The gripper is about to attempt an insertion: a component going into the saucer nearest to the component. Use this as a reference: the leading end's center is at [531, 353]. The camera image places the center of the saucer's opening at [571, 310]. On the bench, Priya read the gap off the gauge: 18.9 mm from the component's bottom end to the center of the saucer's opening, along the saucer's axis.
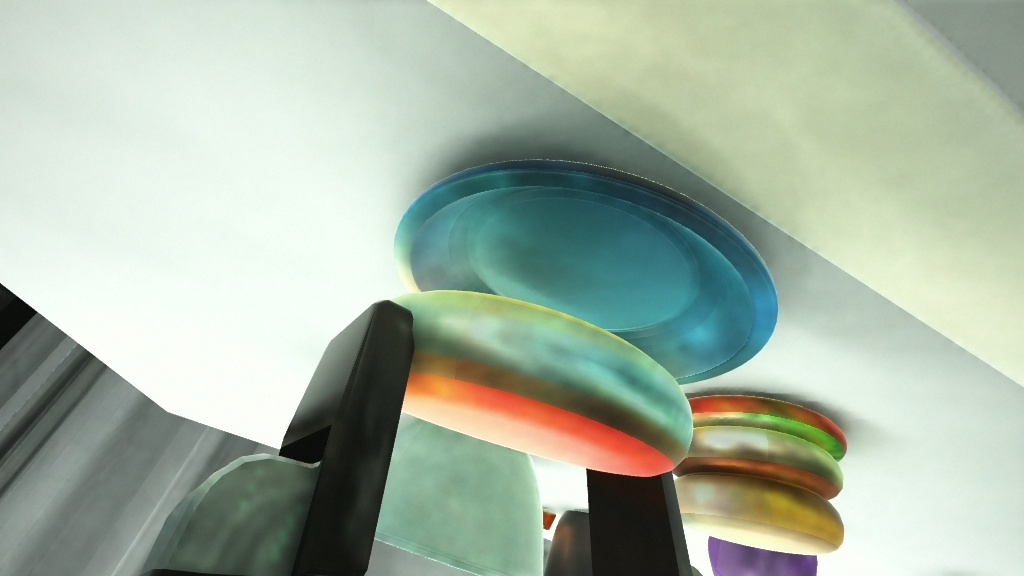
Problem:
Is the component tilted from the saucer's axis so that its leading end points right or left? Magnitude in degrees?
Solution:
right, 1°
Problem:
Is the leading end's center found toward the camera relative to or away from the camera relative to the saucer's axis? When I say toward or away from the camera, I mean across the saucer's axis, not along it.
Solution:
toward
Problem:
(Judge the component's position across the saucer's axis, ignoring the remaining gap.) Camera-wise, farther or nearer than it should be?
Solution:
Nearer
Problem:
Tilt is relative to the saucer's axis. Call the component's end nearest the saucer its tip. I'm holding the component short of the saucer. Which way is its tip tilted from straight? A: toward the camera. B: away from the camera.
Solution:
A
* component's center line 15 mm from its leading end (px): [514, 417]
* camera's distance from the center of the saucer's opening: 11.7 cm
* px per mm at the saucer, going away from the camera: 1.9
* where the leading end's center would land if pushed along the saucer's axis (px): [547, 288]
